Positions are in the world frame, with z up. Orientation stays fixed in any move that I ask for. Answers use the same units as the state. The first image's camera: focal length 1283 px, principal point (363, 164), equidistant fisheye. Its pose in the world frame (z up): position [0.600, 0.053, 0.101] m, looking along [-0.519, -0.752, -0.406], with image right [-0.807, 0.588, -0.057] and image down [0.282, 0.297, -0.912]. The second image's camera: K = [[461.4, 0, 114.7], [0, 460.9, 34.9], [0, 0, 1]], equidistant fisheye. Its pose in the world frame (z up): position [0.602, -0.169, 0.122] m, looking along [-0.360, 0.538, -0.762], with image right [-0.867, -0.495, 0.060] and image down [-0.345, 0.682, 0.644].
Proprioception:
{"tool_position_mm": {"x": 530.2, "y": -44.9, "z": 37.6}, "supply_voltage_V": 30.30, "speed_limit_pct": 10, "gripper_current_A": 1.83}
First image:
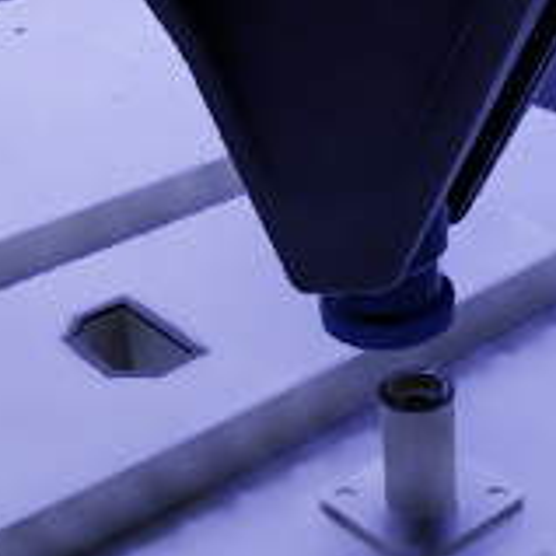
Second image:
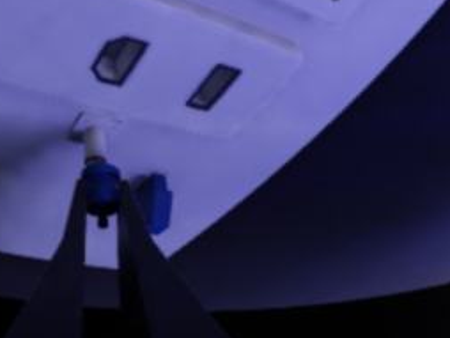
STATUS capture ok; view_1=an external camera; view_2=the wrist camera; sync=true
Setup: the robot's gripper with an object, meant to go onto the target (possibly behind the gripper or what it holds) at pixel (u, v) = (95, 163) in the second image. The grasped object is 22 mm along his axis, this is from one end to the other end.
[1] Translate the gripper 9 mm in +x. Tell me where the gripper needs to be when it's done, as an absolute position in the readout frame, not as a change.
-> {"x": 539.2, "y": -44.9, "z": 37.6}
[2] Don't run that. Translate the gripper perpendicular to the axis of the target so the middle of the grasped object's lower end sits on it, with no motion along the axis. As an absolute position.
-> {"x": 529.9, "y": -40.8, "z": 37.6}
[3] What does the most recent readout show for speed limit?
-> 10%
